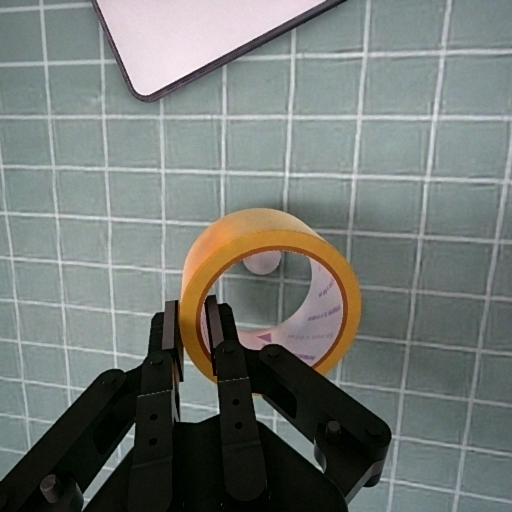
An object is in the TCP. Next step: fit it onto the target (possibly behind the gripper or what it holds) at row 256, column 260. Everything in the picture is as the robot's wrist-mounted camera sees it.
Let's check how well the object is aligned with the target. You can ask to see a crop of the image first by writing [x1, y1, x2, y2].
[150, 180, 400, 430]
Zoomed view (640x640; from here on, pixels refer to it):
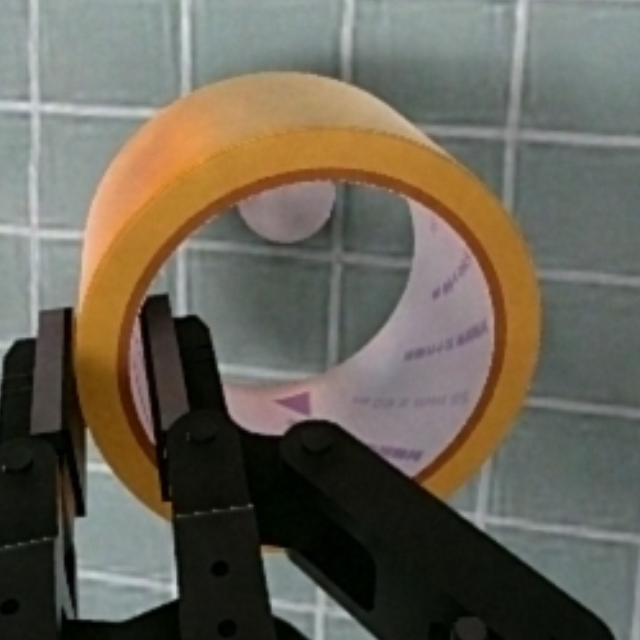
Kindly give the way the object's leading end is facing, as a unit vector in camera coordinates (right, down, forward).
[-0.16, -0.31, 0.94]
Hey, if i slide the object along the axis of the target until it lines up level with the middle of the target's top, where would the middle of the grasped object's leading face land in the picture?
(294, 228)
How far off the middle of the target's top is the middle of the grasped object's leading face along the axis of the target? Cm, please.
Hard to tell from nearly end-on: roughly 2.10 to 4.80 cm. A look from the side would help.
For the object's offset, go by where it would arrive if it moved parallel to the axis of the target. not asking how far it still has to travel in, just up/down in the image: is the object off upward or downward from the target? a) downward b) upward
a
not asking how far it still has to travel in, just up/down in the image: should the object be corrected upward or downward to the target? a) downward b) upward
b
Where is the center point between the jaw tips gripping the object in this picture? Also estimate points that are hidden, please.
(111, 358)
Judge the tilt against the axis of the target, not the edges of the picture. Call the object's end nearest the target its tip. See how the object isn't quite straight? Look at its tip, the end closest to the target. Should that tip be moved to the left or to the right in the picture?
Right
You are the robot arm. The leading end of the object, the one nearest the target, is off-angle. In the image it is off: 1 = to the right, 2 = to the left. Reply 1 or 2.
2
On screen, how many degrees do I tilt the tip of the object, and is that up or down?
8°, down
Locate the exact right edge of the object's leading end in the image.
(453, 240)
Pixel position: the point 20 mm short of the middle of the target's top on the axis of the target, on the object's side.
(270, 208)
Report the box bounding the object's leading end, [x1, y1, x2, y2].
[83, 70, 452, 419]
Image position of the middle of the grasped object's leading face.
(273, 256)
